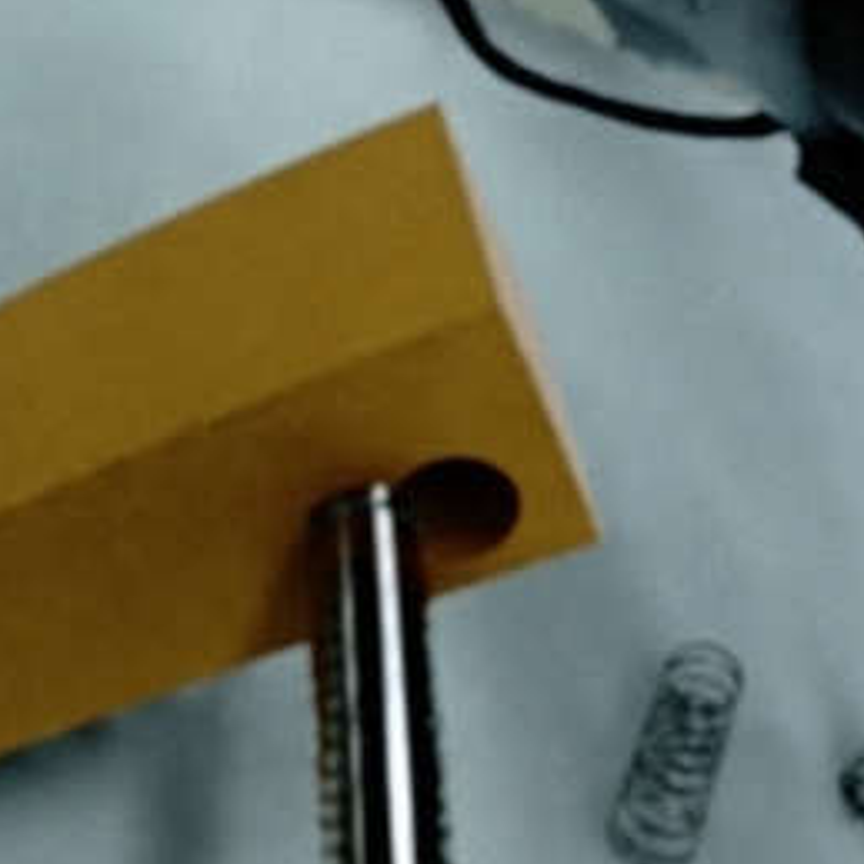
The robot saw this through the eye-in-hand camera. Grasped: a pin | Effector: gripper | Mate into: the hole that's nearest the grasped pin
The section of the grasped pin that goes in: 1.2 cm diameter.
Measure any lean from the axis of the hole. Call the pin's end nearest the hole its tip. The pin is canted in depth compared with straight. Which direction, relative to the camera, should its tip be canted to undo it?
Away from the camera
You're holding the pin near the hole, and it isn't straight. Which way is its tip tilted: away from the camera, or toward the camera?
toward
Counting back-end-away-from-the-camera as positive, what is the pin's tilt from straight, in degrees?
6 degrees
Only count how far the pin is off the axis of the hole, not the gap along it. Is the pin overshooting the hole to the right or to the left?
left
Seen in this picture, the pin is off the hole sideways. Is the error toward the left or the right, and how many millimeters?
Toward the left, 9.4 mm
